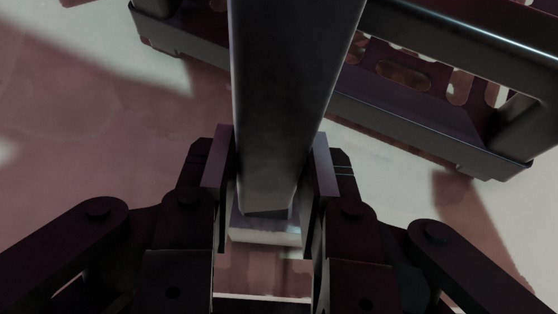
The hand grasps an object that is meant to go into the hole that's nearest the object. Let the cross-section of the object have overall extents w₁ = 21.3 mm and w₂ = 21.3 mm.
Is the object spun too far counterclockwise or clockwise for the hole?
Counterclockwise
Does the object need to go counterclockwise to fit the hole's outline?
No
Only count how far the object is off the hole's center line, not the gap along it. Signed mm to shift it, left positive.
-2.5 mm
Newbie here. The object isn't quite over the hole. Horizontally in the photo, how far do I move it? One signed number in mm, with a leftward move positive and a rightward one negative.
-2.5 mm
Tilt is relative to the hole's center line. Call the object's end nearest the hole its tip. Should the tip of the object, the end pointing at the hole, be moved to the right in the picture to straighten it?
Yes
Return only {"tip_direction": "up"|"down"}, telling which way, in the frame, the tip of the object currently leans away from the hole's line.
{"tip_direction": "down"}
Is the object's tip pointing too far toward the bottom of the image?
Yes
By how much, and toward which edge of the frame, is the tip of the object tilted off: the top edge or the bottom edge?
4° toward the bottom edge
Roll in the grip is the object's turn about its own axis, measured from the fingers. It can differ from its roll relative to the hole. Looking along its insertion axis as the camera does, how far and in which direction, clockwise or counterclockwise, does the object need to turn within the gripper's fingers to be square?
It needs to turn 9° clockwise in the fingers.
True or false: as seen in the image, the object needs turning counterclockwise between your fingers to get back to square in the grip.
False
